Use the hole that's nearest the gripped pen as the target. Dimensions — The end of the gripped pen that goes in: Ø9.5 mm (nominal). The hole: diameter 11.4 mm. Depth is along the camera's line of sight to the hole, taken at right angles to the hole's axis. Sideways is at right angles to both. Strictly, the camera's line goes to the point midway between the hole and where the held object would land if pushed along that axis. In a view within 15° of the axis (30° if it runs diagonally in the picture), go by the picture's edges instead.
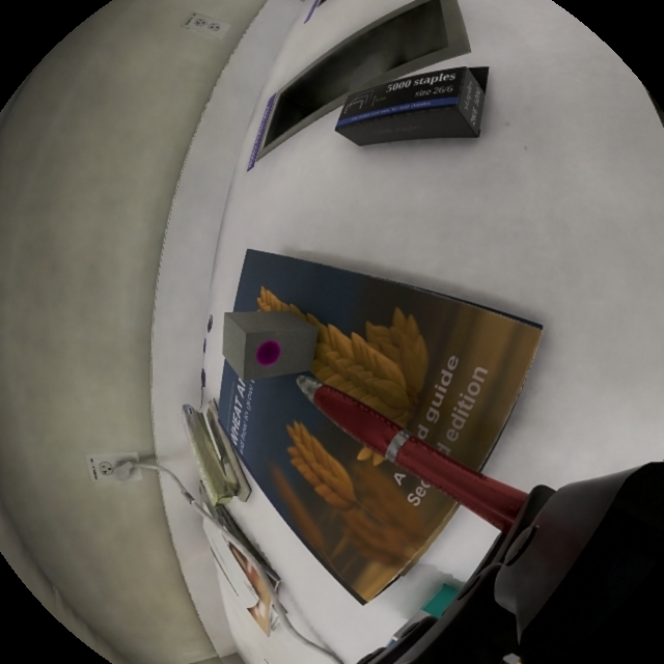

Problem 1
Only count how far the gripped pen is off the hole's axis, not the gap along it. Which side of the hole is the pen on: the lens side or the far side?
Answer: the far side
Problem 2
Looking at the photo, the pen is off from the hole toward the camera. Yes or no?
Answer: No
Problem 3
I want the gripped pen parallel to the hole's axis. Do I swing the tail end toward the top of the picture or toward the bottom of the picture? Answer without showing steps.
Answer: Down
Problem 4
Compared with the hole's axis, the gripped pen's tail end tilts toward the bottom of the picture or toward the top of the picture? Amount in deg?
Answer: Up, 3.9°
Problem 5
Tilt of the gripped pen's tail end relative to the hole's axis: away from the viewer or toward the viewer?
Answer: Away
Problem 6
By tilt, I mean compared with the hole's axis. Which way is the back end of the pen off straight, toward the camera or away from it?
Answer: Away from the camera, by 2.0°.
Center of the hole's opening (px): (268, 353)
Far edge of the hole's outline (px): (275, 359)
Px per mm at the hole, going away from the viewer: 1.6
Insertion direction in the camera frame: [-0.62, -0.34, 0.71]
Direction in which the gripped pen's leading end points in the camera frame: [-0.67, -0.31, 0.67]
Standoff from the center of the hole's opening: 25 mm
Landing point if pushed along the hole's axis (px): (273, 356)
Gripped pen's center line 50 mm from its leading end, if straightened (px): (381, 446)
